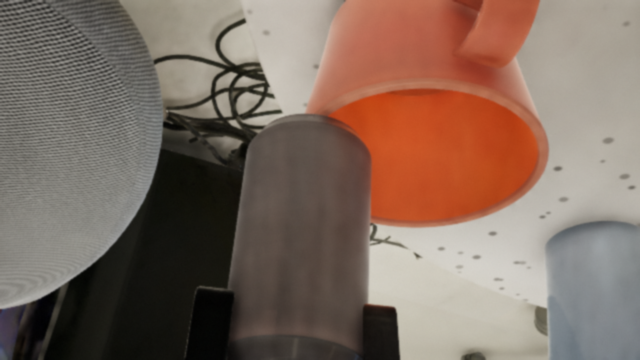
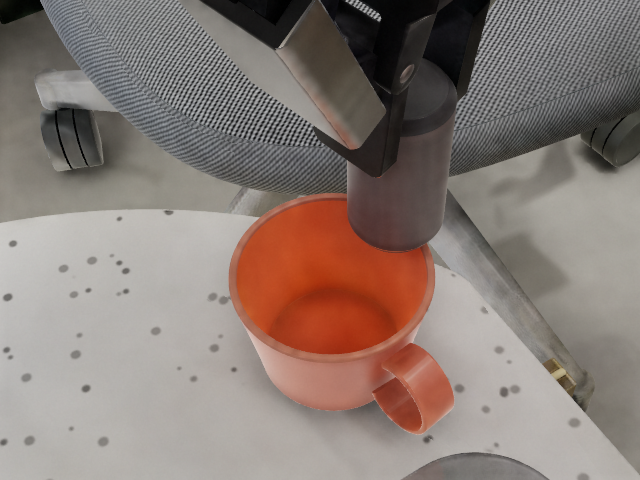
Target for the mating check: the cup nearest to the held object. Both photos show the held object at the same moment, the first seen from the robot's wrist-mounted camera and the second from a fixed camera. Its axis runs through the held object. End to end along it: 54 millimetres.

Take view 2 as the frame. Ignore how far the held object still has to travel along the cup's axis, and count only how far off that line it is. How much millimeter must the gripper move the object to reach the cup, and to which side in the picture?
18.0 mm to the left
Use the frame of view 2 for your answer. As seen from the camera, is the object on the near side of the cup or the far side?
far
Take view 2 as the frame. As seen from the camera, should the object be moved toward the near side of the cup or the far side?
near
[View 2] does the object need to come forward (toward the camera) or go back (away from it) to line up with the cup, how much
forward, 18.3 mm
